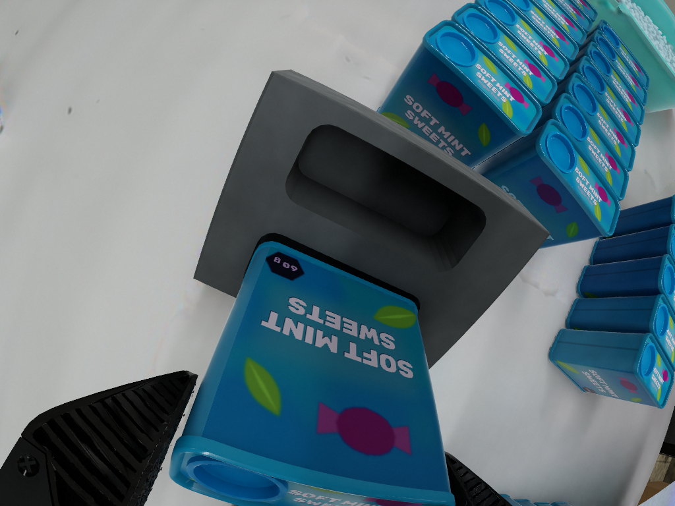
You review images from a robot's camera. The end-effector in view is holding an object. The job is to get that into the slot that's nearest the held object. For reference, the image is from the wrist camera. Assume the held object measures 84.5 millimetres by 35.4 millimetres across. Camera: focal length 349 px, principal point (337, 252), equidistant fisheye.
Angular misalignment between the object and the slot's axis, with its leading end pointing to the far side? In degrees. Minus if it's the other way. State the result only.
+1

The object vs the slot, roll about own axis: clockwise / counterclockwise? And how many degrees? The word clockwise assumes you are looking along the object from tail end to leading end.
counterclockwise, 1°

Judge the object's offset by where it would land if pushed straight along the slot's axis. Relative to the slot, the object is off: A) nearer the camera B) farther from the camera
B

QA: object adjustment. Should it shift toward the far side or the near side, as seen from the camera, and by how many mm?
Near side, 1.9 mm

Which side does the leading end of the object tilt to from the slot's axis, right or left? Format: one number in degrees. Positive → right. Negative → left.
-1
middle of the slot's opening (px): (332, 294)
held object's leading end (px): (330, 299)
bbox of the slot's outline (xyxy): [238, 226, 427, 347]
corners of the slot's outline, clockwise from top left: (264, 226), (427, 301), (387, 347), (238, 285)
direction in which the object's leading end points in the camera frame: [0.03, -0.50, 0.86]
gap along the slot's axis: 1.7 mm
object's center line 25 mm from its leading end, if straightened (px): (327, 336)
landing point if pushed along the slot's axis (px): (331, 297)
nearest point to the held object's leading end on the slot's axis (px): (332, 296)
